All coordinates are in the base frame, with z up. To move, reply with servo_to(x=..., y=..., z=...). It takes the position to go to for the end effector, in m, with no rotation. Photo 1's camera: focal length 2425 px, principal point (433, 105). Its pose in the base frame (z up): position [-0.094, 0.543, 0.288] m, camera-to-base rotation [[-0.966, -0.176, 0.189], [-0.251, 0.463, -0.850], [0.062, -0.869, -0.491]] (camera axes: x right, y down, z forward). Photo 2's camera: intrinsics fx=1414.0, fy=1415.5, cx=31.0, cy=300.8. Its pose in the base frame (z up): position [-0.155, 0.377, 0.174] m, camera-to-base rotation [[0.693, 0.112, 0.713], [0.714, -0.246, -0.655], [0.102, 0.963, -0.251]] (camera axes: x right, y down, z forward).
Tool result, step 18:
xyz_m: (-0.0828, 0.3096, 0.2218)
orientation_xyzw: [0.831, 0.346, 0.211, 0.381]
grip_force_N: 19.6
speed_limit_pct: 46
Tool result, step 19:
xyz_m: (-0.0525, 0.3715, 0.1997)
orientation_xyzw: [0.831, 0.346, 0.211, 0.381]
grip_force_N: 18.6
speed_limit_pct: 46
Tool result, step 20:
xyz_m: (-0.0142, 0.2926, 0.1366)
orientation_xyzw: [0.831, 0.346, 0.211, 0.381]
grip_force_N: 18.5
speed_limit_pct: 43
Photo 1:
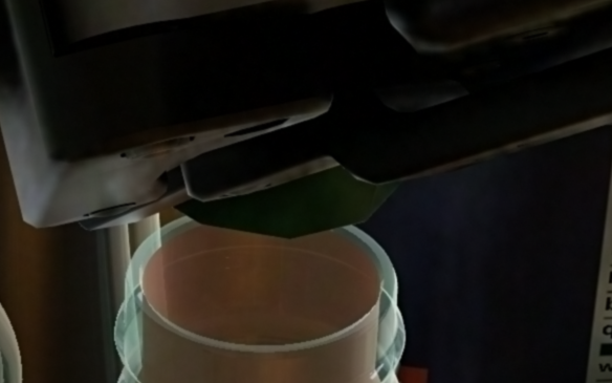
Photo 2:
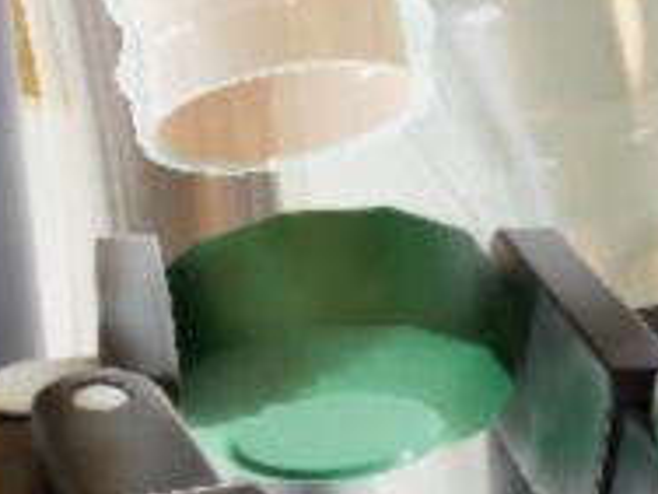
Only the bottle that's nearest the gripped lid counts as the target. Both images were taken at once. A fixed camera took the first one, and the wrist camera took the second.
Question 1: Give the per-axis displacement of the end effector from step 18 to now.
(0.0686, -0.0170, -0.0852)
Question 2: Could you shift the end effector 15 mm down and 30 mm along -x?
servo_to(x=-0.0442, y=0.2926, z=0.1216)
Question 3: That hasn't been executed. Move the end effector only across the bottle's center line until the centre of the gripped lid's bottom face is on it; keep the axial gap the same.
servo_to(x=-0.0169, y=0.2939, z=0.1366)
